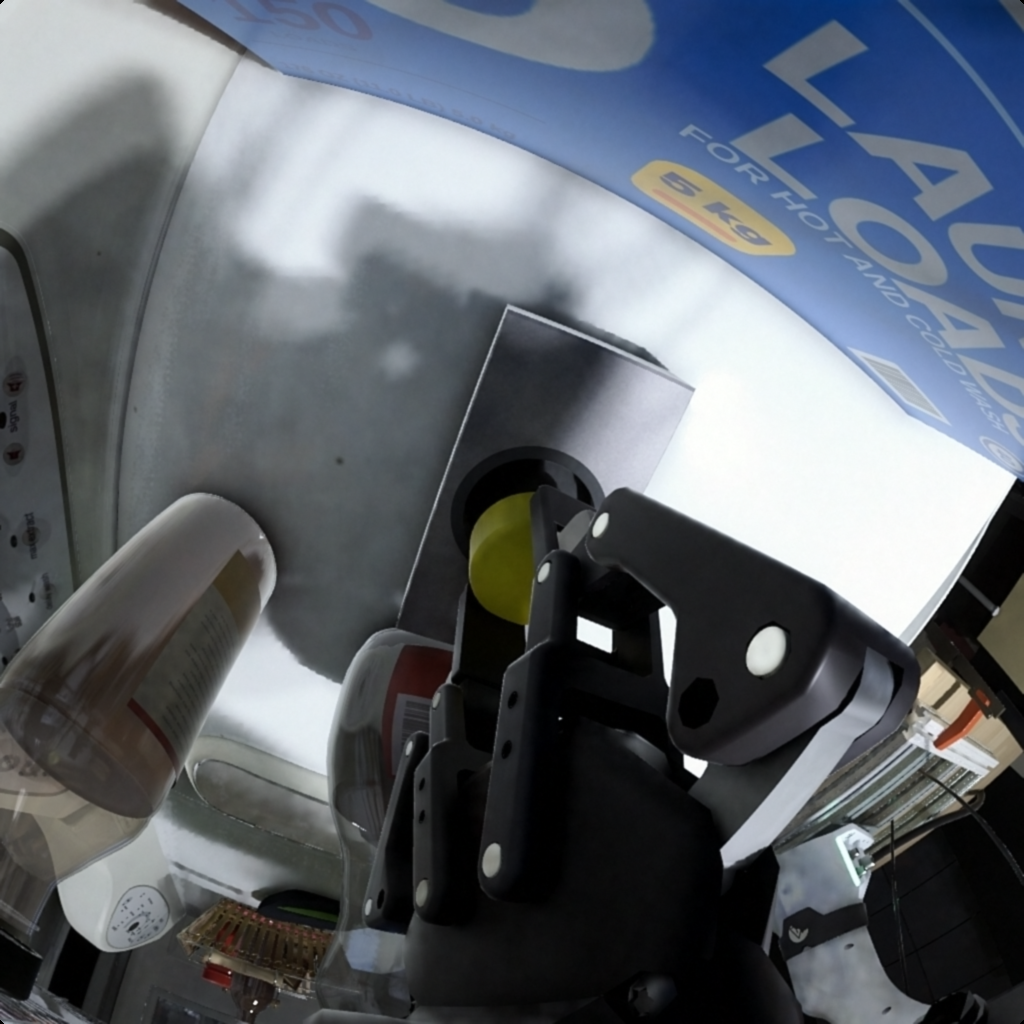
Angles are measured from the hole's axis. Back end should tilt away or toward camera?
toward
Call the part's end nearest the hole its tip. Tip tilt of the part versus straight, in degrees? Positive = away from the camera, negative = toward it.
-2°
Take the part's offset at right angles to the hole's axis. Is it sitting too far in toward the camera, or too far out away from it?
Too far out away from it
